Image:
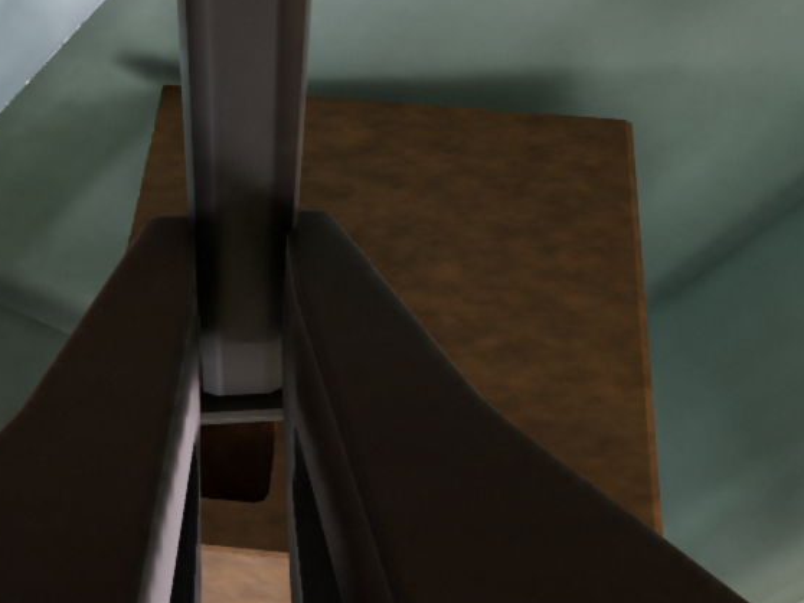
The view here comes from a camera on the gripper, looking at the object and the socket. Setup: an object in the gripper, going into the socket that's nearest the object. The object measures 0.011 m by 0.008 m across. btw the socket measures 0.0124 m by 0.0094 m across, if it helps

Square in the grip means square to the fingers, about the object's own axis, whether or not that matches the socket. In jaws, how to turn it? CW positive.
+2.1°
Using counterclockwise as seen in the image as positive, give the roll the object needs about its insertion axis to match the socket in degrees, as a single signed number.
-10.0
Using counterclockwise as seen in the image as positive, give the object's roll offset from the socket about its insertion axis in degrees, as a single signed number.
10.0
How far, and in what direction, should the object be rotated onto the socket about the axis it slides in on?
10.0 degrees clockwise
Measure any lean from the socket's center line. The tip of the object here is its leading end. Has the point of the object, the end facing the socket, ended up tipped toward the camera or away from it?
Away from it
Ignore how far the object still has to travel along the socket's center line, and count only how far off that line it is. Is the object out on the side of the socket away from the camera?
No
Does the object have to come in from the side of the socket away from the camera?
No
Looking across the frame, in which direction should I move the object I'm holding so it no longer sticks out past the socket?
To the left.
